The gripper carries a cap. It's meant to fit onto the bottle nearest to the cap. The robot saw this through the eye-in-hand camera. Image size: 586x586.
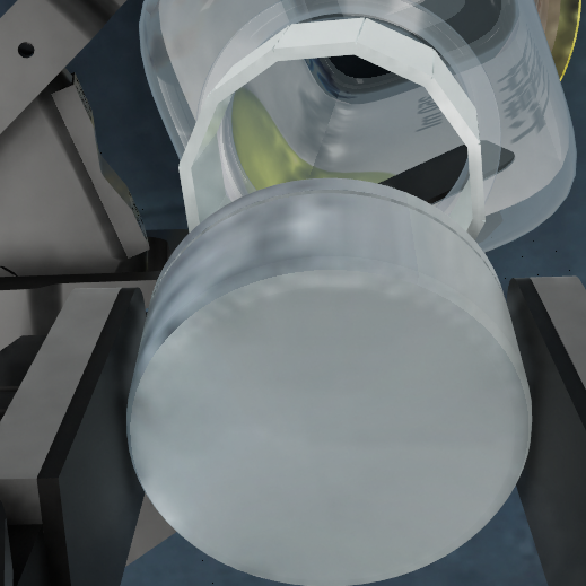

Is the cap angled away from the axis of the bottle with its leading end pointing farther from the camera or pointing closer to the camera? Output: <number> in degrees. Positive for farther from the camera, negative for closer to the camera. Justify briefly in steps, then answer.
Leading end at [328, 338]
10 mm back along its center line: [328, 392]
If it were straight, that would be at [318, 383]
The difference has a component of 7.8 px farther from the camera
At about 8.41 px/mm, that's 7.8 / 8.41 = 0.9 mm
Its back end leans asin(0.9 / 10) = 5° that way, so its leading end points closer to the camera
So: -5
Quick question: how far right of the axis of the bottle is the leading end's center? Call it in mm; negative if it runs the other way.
3.5
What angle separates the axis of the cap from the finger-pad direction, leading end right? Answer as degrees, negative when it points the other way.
0
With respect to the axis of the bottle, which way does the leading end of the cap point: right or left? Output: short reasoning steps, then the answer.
Leading end at [328, 338]
10 mm back along its center line: [328, 392]
If it were straight, that would be at [318, 383]
The difference has a component of 12.1 px right
At about 9.59 px/mm, that's 12.1 / 9.59 = 1.3 mm
Its back end leans asin(1.3 / 10) = 7° that way, so its leading end points left
So: Left
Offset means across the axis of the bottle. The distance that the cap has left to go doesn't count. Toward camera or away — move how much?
15.3 mm toward the camera.
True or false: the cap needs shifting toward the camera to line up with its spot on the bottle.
True
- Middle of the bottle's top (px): [330, 193]
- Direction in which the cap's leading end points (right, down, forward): [-0.01, -0.43, 0.90]
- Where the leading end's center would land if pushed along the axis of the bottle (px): [331, 320]
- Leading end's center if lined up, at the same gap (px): [326, 207]
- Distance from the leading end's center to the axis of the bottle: 15.7 mm
